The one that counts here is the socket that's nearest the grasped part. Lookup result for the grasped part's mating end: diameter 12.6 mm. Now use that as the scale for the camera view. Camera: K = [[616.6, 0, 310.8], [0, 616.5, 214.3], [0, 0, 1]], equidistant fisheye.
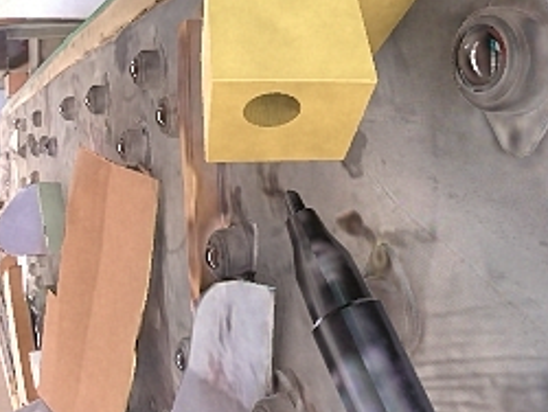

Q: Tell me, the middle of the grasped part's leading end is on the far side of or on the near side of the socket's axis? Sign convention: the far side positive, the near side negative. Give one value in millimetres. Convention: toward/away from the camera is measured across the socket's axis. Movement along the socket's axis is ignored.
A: -2.0
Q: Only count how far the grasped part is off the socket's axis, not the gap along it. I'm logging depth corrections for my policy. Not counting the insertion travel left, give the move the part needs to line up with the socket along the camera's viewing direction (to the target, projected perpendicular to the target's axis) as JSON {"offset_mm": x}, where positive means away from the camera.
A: {"offset_mm": 2.0}
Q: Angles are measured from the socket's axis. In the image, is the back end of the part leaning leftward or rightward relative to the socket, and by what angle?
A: Rightward, 15°
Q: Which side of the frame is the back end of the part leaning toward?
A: Right
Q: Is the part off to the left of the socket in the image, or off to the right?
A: It's off to the right.
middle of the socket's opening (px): [271, 110]
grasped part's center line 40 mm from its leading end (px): [367, 361]
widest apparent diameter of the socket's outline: 58 px
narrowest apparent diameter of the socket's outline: 34 px
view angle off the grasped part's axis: 63°
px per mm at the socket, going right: 4.3
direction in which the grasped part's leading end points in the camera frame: [-0.39, -0.82, 0.42]
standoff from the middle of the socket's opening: 22.9 mm
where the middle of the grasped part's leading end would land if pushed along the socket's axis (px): [277, 104]
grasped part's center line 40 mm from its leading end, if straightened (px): [312, 376]
